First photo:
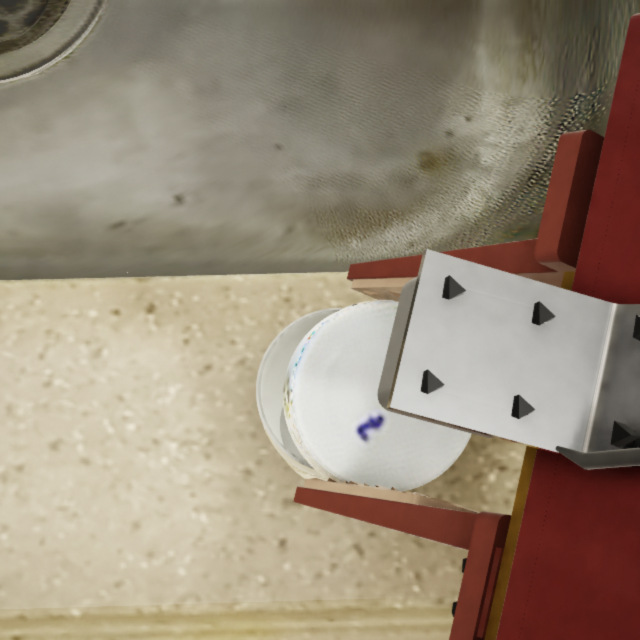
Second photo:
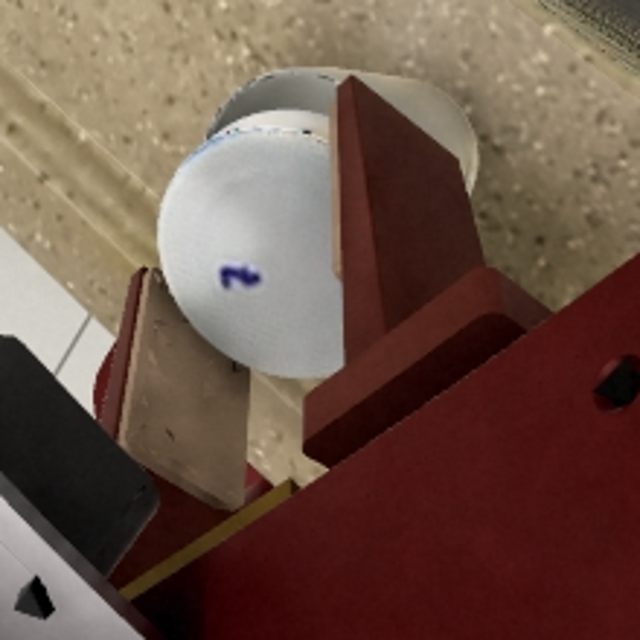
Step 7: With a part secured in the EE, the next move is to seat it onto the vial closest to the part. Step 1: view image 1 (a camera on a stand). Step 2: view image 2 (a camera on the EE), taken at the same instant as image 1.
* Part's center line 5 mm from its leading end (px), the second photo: (289, 247)
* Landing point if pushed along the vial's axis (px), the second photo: (319, 229)
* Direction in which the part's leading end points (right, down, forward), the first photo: [-0.20, 0.12, 0.97]
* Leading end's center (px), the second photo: (300, 236)
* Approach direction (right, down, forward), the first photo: [0.01, 0.23, 0.97]
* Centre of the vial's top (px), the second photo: (296, 183)
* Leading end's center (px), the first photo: (376, 398)

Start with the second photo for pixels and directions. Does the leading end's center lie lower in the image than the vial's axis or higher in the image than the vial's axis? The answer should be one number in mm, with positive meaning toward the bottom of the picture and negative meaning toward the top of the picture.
8.6

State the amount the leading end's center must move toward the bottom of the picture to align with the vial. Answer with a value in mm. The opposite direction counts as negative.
-8.6

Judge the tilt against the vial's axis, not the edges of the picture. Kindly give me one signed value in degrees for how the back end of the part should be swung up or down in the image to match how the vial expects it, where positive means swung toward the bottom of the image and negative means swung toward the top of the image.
-14°

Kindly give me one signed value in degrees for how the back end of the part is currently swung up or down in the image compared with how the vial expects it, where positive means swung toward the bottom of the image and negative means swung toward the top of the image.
+14°
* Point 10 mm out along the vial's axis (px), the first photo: (340, 380)

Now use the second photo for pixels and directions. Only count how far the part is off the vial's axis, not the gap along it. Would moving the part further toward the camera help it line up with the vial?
No

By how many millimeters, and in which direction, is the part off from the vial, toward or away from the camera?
1.8 mm toward the camera
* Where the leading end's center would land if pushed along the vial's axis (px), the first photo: (375, 404)
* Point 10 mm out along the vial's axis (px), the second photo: (269, 189)
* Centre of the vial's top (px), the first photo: (340, 389)
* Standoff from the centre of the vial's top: 7.5 mm
